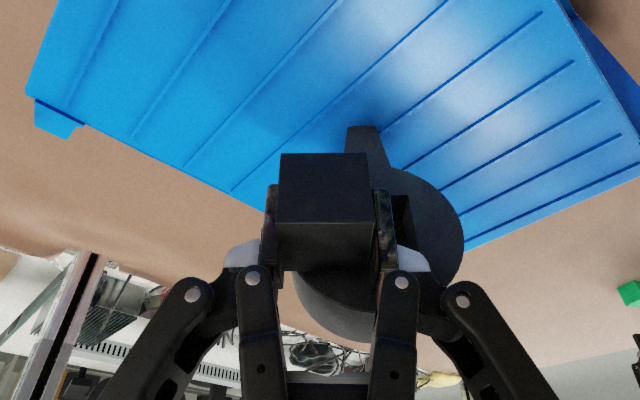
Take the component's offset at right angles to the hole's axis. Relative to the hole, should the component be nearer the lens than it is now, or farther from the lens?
Farther
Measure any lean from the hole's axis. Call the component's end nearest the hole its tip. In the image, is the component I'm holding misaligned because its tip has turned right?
No
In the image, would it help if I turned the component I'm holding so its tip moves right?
Yes
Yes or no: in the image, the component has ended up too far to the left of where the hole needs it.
Yes
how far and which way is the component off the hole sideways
22 mm left
